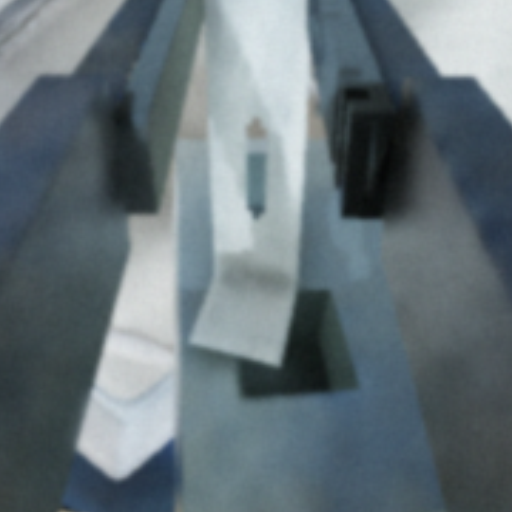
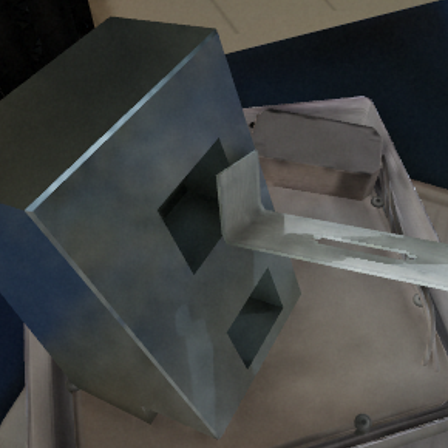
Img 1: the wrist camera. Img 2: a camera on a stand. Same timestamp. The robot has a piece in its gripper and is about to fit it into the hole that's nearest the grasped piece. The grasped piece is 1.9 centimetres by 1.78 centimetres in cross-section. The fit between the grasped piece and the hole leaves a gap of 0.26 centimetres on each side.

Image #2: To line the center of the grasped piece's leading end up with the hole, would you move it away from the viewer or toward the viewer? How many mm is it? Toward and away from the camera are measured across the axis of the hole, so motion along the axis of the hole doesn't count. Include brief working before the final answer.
Image #2: leading end at (239, 195), hole at (206, 207)
Image #1: leading end at (245, 315), hole at (289, 338)
Let g be the gap along the axis, d the offset away from image #2's camera, and s the offset downward in image #2
s ≈ -4.9 mm
In image #2 it looks 7.0 mm out along the axis: 0.82 g + 0.57 d + 0.01 s = 7.0
In image #1 it looks -10.0 mm across the axis (right is positive): -0.85 d + 0.53 s = -10.0
Solving: g = 2.5 mm, d = 8.7 mm
So: toward, 8.7 mm
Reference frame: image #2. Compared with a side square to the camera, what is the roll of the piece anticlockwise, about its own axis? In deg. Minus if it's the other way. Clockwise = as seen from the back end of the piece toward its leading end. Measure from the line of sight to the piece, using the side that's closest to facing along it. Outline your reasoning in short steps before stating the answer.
Across its leading end, its midline runs from (237, 161) to (241, 226)
Square to the camera, that would run from (245, 159) to (233, 229)
So it's rolled about 28° anticlockwise
So: 28
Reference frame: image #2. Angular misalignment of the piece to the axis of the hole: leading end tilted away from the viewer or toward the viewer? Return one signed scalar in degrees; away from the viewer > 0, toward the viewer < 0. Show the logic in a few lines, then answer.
If it were straight, the piece would be seen about 58° from end-on
It's seen about 62° from end-on
Its back end leans 62 - 58 = 4° away from the viewer, so its leading end points toward the viewer
So: -4
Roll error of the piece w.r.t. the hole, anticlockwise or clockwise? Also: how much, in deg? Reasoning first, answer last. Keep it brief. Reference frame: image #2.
Across its leading end, its midline runs from (237, 161) to (241, 226)
Matched to the hole, that would run from (230, 168) to (248, 218)
So it's rolled about 22° clockwise
So: clockwise, 22 degrees
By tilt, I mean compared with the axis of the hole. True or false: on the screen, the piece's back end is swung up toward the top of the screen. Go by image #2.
True
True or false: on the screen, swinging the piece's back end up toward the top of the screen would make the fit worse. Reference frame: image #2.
True
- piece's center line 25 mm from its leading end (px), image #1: (244, 229)
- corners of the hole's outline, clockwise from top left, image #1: (227, 294), (330, 289), (360, 389), (239, 399)
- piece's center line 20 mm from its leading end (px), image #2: (313, 208)
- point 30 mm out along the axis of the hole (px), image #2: (319, 237)
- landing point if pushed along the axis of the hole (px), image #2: (231, 192)
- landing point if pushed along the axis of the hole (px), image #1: (244, 323)
